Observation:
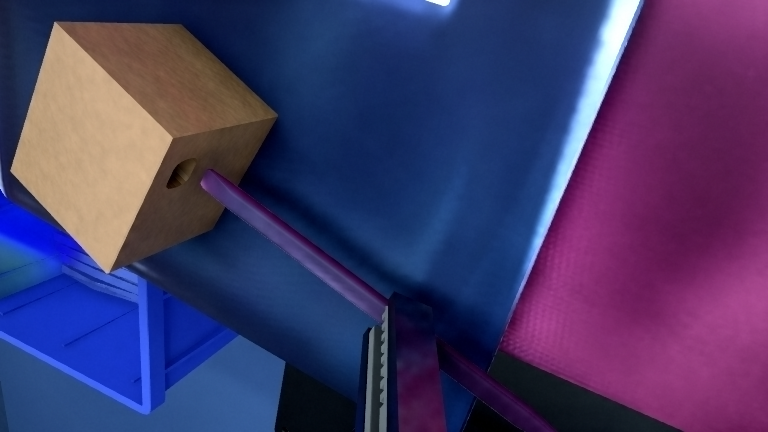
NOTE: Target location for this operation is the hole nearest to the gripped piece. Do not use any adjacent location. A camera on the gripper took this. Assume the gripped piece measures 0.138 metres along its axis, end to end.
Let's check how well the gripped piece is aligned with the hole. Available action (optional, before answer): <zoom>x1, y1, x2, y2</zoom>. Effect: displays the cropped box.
<zoom>110, 100, 260, 250</zoom>
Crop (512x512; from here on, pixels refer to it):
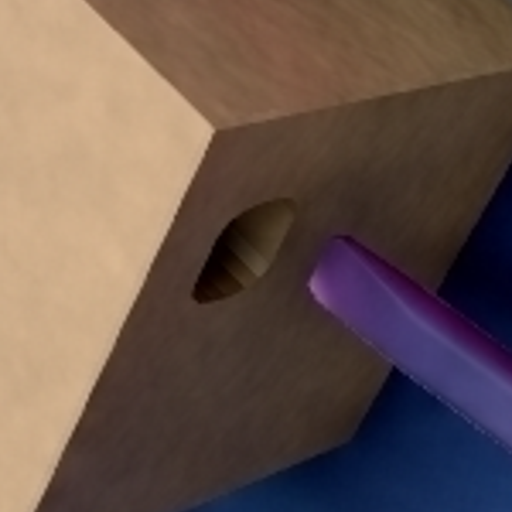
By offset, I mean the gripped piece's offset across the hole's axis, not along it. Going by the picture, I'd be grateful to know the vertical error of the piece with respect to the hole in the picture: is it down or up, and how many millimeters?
Up, 4 mm
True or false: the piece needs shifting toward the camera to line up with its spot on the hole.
True
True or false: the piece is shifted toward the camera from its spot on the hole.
False
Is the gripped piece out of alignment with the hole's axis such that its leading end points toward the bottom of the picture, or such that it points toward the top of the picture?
Down
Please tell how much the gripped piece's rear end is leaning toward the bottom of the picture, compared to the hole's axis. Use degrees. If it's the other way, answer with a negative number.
-7
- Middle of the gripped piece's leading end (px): (321, 259)
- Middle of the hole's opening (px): (245, 250)
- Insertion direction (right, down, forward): [-0.72, -0.68, 0.15]
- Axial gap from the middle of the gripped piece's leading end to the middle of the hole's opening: 5 mm
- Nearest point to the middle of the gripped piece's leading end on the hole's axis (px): (280, 286)
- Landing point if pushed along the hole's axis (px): (286, 224)
